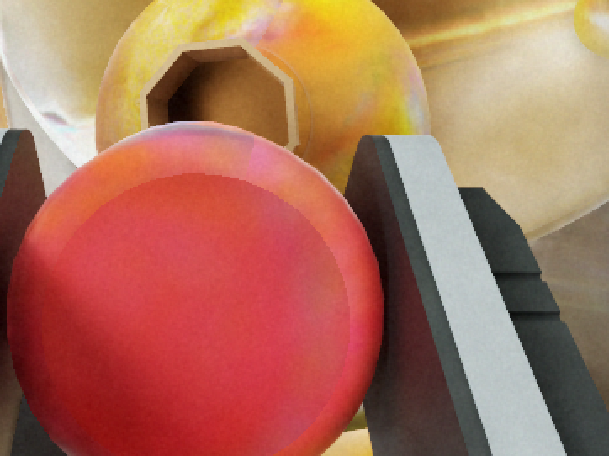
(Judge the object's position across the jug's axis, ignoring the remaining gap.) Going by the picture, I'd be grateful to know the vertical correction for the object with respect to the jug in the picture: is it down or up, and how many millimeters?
Up, 20 mm

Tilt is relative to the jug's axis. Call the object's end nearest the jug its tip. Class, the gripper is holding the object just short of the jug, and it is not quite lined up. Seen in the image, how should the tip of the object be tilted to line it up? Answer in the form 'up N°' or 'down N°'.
down 4°

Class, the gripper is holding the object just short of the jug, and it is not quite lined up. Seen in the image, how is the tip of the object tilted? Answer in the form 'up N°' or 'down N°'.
up 4°

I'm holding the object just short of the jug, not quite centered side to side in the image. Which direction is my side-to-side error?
Rightward.

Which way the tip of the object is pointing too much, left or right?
It points too much to the left.

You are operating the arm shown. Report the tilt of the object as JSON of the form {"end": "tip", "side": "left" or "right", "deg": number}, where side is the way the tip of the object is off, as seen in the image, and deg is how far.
{"end": "tip", "side": "left", "deg": 12}

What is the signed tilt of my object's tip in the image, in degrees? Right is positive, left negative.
-12°
